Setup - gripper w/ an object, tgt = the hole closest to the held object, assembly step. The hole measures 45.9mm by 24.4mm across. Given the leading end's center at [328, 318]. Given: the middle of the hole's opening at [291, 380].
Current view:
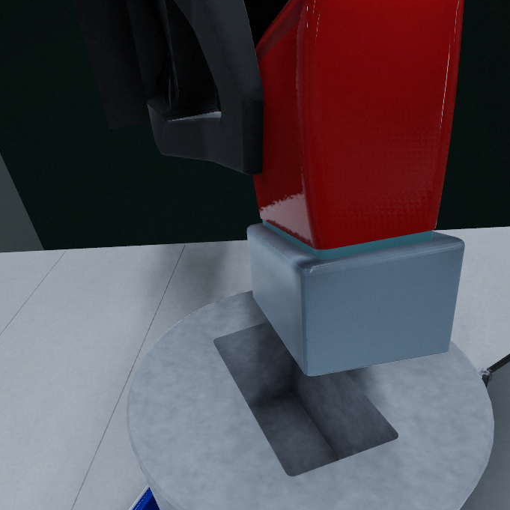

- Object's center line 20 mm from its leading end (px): [328, 217]
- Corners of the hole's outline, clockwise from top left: [211, 339], [293, 313], [401, 437], [288, 478]
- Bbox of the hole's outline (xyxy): [211, 313, 401, 478]
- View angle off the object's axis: 68°
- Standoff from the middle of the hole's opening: 15.9 mm
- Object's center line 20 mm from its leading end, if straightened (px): [338, 226]
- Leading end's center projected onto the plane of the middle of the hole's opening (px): [322, 371]

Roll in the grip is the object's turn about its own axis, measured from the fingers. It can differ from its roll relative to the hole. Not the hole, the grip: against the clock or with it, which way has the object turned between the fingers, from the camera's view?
against

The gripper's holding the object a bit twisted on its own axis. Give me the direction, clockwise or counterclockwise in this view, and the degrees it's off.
Counterclockwise, 3°

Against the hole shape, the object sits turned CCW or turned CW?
CW

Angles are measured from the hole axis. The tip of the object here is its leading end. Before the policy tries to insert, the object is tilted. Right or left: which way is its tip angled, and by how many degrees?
Right, 5 degrees

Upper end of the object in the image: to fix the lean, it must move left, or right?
right

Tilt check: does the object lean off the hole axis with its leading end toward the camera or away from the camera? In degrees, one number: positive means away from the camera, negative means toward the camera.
-16

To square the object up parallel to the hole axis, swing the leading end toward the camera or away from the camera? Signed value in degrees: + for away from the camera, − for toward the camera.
16

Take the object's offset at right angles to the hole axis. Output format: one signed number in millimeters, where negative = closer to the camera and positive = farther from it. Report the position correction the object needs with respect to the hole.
-3.8

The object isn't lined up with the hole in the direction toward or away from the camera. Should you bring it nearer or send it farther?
Nearer

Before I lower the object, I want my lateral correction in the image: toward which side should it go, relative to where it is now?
The left.

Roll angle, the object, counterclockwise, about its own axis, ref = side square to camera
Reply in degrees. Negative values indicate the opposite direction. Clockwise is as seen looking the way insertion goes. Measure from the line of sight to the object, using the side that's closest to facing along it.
20
